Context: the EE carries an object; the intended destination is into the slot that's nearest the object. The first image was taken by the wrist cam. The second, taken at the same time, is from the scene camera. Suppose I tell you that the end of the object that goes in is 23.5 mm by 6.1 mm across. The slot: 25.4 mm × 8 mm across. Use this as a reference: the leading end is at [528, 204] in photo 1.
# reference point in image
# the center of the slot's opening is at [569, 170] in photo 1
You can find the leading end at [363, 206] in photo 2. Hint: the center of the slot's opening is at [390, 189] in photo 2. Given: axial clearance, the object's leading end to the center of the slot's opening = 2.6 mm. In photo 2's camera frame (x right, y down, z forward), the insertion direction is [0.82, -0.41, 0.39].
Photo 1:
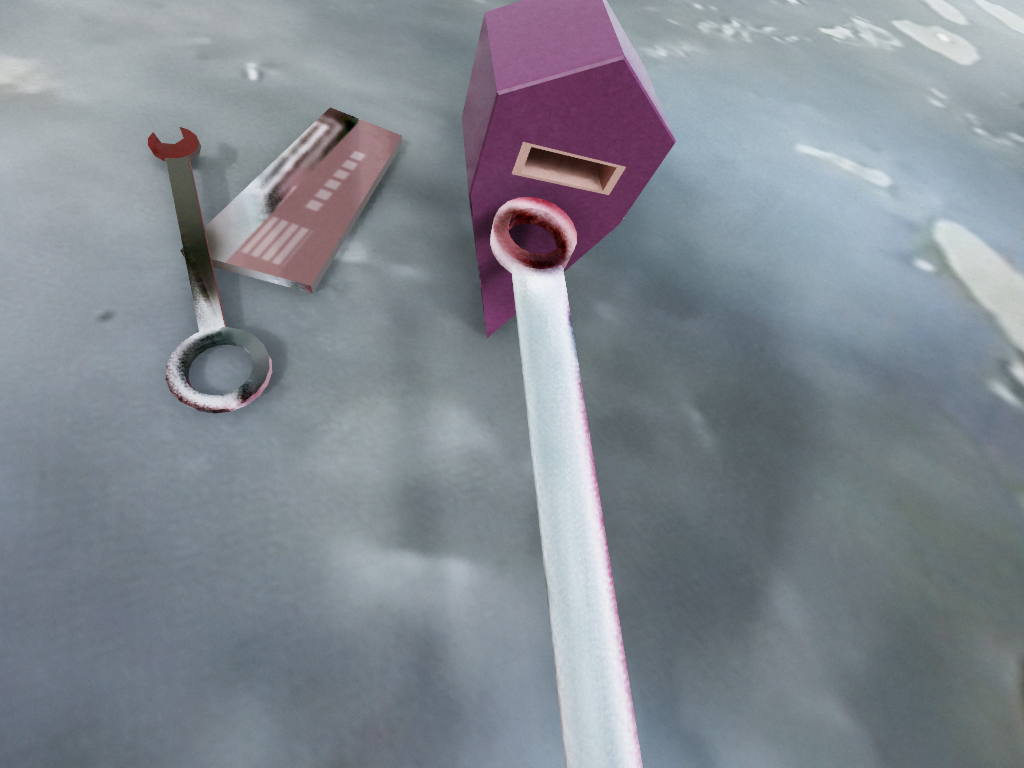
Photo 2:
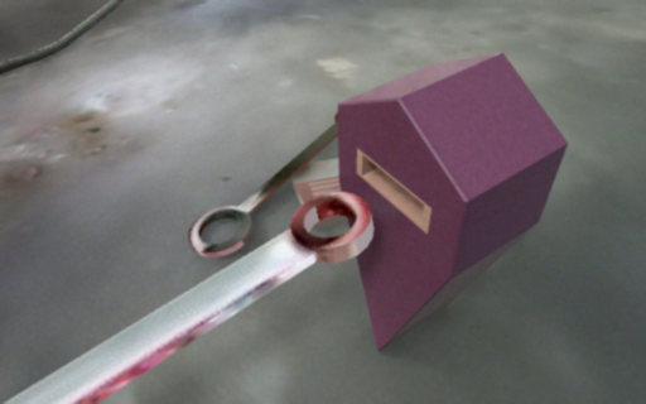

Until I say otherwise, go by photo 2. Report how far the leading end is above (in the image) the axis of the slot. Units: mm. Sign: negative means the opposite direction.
-1

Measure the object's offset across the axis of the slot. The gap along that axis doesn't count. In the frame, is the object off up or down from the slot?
down

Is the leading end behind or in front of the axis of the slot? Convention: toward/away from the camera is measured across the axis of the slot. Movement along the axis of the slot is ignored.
Behind

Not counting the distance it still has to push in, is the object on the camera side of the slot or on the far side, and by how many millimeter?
On the far side, 14 mm.

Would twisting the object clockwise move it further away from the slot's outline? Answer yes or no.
No

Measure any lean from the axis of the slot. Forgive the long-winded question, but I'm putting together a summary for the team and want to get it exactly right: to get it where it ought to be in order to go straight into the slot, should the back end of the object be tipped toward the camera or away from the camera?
Toward

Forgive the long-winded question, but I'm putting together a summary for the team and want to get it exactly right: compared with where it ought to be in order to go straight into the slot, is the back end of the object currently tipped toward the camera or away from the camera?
Away

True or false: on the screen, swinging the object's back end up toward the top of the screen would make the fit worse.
False
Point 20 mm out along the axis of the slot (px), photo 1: [582, 223]
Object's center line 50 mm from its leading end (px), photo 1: [550, 363]
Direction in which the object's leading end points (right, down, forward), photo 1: [-0.10, -0.93, 0.35]
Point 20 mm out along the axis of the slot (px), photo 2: [330, 220]
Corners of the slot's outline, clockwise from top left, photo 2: [362, 154], [424, 204], [421, 226], [361, 175]
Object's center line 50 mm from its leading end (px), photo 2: [215, 299]
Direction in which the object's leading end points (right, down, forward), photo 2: [0.80, -0.49, 0.34]
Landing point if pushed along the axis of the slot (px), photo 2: [370, 202]
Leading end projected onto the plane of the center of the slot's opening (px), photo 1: [527, 198]

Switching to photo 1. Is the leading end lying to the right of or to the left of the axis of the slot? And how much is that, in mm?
Left, 13 mm

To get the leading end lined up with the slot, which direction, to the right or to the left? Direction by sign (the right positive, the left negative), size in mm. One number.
13

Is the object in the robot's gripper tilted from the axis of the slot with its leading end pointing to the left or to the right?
Right

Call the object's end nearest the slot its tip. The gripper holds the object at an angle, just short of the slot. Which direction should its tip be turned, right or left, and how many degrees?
Left, 2 degrees
